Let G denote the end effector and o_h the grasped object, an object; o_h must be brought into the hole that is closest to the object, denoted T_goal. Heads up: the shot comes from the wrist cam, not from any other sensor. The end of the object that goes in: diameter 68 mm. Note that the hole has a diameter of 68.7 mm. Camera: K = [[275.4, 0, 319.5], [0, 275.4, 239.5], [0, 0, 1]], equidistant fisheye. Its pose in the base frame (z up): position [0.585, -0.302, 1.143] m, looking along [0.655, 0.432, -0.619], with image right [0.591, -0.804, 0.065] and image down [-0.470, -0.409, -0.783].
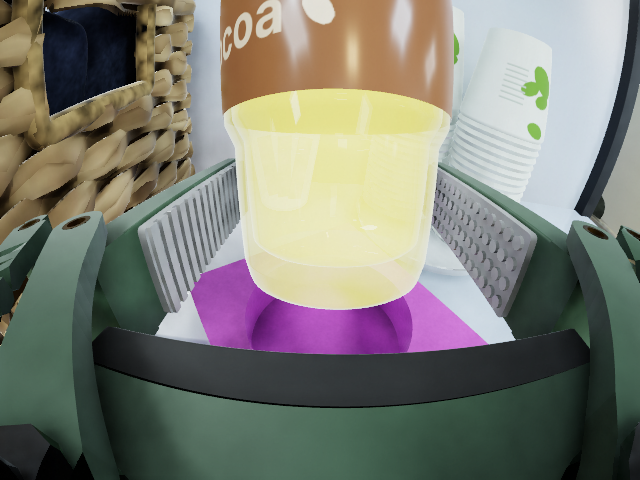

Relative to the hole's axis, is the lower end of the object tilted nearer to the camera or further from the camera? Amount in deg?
nearer, 23 degrees

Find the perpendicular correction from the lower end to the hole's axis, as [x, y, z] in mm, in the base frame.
[-6.5, -4.3, 0.0]

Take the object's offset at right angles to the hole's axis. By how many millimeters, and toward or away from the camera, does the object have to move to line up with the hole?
7.8 mm toward the camera.

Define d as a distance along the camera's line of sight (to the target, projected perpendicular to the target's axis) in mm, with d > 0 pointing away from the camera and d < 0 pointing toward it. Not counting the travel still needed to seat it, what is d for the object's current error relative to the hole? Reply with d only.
7.8

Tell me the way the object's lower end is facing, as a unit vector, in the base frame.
[-0.30, -0.28, -0.91]

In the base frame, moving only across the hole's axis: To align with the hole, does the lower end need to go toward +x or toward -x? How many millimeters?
-x, 6.5 mm

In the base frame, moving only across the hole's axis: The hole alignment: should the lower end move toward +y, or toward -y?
-y

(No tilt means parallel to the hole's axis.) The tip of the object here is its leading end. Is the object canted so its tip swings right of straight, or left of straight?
Right
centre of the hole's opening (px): (330, 312)
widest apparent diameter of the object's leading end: 157 px
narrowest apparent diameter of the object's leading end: 61 px
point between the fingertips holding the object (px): (335, 180)
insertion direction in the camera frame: [-0.06, 0.78, 0.62]
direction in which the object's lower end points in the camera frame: [-0.01, 0.97, 0.25]
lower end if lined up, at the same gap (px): (334, 290)
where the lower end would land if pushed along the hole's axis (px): (330, 298)
